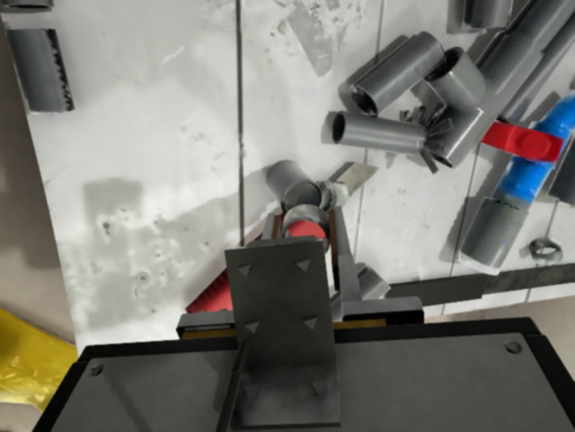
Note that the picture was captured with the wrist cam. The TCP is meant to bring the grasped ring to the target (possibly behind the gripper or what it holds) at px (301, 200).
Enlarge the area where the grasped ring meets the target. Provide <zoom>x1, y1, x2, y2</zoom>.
<zoom>230, 160, 350, 280</zoom>
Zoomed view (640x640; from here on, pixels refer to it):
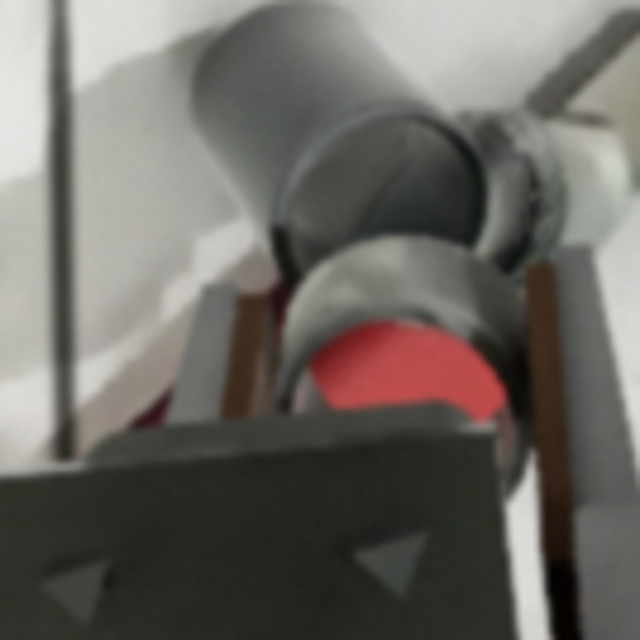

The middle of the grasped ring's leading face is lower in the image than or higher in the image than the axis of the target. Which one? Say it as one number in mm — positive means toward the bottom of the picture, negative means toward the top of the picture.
9.7

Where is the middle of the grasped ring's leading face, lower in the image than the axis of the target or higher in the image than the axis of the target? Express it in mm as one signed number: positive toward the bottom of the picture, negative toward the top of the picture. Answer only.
9.7

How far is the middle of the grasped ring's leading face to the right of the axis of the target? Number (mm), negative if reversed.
-0.9
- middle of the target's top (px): (381, 214)
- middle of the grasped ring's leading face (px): (411, 348)
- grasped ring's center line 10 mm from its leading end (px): (406, 387)
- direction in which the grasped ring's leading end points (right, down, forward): [0.09, -0.37, 0.93]
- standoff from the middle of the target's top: 13.8 mm
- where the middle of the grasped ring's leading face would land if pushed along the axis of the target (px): (372, 298)
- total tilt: 21°
